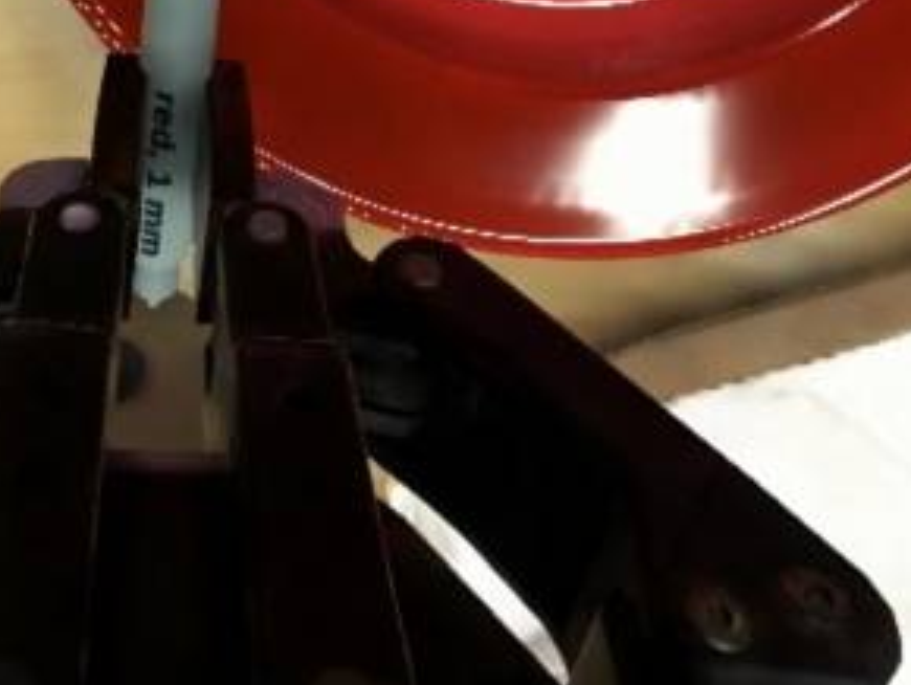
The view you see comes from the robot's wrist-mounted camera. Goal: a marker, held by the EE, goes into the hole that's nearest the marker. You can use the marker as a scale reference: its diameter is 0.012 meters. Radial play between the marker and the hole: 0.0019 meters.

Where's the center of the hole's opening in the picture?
(105, 369)
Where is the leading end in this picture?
(152, 304)
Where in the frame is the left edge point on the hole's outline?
(62, 368)
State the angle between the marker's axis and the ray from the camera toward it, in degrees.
38.7°
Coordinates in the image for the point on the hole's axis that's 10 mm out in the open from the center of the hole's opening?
(107, 331)
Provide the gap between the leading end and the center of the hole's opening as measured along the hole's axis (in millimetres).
13.2 mm
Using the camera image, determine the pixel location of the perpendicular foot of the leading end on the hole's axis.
(107, 318)
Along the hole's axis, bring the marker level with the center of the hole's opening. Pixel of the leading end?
(148, 355)
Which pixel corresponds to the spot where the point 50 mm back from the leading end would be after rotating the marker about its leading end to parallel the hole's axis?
(168, 82)
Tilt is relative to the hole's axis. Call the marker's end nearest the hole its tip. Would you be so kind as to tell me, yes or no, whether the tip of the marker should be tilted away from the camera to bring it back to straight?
No
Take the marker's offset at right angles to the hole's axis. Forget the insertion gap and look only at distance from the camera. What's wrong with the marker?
Too far from the camera.
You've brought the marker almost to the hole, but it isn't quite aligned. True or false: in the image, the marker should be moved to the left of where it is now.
True
